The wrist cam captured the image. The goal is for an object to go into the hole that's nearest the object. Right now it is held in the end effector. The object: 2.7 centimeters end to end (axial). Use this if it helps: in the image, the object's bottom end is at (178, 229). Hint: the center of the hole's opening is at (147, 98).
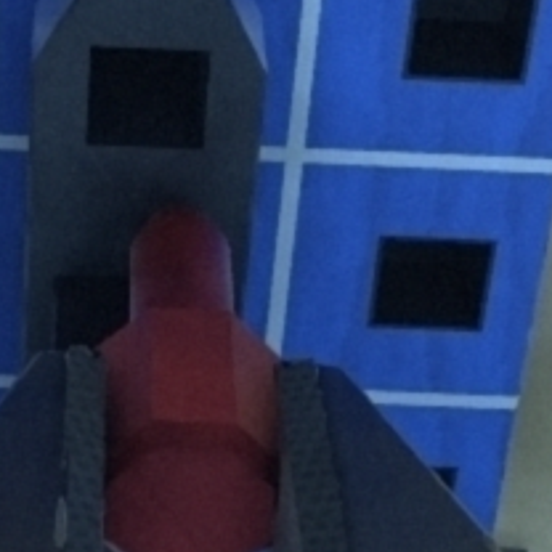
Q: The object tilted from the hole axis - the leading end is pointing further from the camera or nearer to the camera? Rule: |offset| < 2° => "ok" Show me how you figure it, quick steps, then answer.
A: If it were straight, the object would be seen about 38° from end-on
It's seen about 35° from end-on
Its back end leans 38 - 35 = 3° nearer to the camera, so its leading end points further from the camera
Answer: Further
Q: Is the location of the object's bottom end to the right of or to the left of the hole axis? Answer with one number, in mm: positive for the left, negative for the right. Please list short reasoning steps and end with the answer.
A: Leading end at (178, 229), hole at (147, 98)
Gap along the axis ≈ 1.5 mm
Pushed straight in, it lands at (178, 215)
Its miss has a component of 28.2 px to the right
Scale that way ≈ 15.43 px/mm
Offset = 28.2 / 15.43 = 1.8 mm
Answer: -1.8
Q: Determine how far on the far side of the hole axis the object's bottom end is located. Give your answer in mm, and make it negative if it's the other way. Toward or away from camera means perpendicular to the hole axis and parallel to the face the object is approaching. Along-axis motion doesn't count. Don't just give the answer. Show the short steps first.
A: Leading end at (178, 229), hole at (147, 98)
Gap along the axis ≈ 1.5 mm
Pushed straight in, it lands at (178, 215)
Its miss has a component of 117.5 px further from the camera
Scale that way ≈ 12.58 px/mm
Offset = 117.5 / 12.58 = 9.3 mm
Answer: +9.3
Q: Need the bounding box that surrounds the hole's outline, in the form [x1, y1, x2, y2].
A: [84, 45, 211, 150]
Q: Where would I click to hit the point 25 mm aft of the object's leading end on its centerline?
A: (188, 488)
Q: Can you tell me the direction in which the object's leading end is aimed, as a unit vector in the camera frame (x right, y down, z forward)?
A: [0.01, -0.46, 0.89]
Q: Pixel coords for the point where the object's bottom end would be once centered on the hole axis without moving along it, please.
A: (147, 112)
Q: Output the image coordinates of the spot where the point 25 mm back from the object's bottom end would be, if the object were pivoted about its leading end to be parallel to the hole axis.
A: (187, 506)
